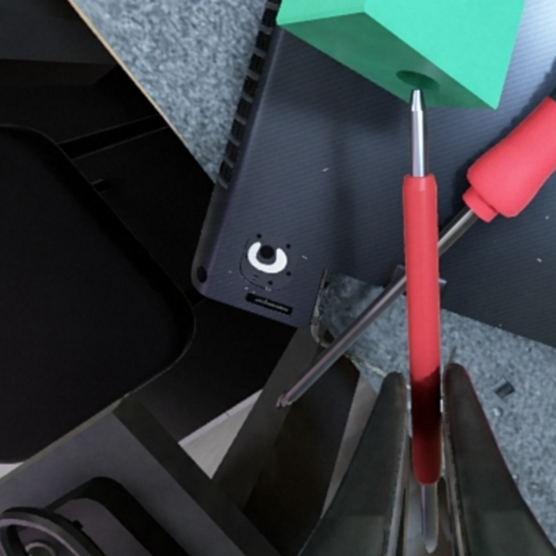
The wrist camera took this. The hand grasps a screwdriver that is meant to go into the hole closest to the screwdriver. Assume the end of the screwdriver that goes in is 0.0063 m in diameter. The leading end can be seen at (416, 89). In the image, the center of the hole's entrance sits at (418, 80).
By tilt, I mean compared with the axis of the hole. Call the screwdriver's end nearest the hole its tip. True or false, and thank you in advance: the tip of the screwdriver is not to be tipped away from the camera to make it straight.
False

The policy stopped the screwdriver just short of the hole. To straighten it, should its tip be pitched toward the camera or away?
Its tip should be pitched away from the camera.

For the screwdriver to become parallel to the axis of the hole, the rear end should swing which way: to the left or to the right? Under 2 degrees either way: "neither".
Left

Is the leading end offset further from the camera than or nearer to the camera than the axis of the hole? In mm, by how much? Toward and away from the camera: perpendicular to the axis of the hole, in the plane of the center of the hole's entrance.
Further, 3.5 mm

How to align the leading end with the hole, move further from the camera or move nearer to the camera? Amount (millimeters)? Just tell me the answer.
Nearer, 3.5 mm

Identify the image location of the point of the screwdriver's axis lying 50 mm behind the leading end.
(424, 333)

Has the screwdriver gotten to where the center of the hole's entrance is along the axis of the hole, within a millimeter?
Yes

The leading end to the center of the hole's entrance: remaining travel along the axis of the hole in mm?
0.6 mm

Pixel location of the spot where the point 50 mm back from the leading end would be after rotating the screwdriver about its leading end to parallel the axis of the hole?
(339, 354)

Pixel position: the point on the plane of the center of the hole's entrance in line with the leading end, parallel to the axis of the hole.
(417, 86)

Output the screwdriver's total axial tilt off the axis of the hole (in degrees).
24 degrees
